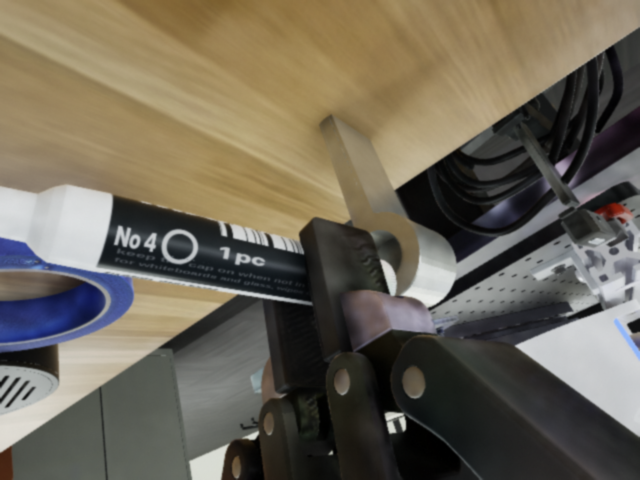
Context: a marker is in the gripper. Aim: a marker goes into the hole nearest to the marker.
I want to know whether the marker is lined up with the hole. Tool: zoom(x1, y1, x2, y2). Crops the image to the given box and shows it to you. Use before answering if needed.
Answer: zoom(170, 80, 550, 460)
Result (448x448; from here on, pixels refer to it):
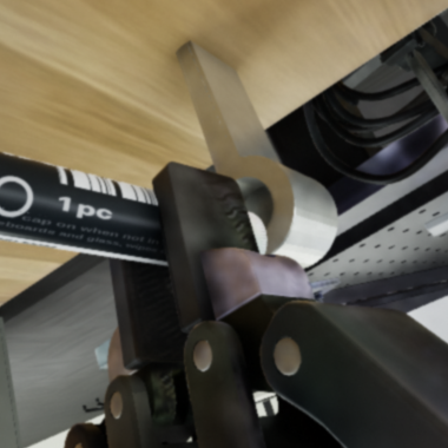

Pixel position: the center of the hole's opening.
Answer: (244, 208)

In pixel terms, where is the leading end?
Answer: (243, 245)

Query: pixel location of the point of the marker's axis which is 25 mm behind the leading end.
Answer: (168, 229)

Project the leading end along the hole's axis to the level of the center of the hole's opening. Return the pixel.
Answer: (269, 249)

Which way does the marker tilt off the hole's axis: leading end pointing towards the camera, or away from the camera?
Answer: Towards

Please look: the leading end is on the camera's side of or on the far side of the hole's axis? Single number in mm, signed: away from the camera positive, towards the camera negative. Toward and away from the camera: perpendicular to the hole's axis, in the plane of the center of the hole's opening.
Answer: -11

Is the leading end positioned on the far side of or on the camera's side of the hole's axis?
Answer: Camera's side
